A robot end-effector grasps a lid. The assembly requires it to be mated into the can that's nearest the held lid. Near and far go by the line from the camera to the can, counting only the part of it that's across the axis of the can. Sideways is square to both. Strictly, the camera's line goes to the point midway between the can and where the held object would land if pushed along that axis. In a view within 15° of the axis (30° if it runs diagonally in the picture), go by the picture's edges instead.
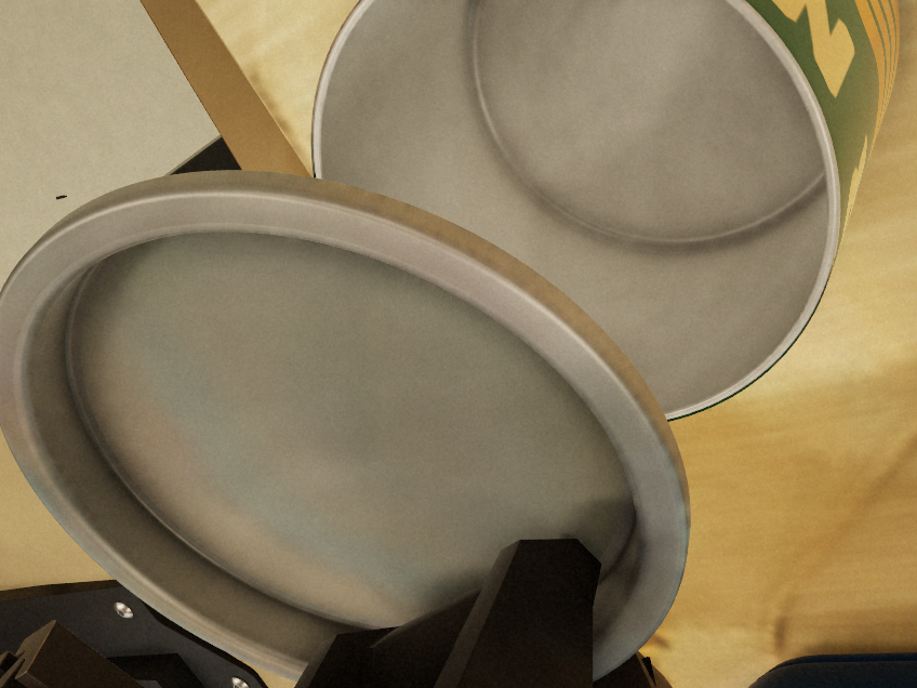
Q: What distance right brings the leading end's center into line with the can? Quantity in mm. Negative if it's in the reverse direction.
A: 2.1
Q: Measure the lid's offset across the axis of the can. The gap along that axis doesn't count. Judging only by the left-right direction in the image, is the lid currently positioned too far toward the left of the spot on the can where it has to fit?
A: Yes
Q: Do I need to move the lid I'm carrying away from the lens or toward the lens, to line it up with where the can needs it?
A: I need to move it toward the lens.
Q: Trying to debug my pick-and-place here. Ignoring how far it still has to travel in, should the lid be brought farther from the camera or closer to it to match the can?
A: Closer
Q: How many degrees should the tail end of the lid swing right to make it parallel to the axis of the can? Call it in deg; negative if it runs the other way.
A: -10
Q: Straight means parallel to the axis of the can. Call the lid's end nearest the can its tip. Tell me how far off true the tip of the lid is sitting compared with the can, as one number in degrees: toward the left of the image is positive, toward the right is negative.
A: 10°
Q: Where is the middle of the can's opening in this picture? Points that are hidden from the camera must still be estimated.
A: [546, 210]
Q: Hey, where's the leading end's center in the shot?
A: [344, 439]
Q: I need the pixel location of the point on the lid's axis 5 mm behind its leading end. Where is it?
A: [327, 475]
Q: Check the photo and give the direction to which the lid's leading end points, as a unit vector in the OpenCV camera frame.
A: [0.30, -0.67, 0.68]
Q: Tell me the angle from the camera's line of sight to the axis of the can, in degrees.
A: 34 deg
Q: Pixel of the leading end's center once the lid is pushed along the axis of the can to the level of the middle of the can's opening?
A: [499, 244]
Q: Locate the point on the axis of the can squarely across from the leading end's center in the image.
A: [395, 408]
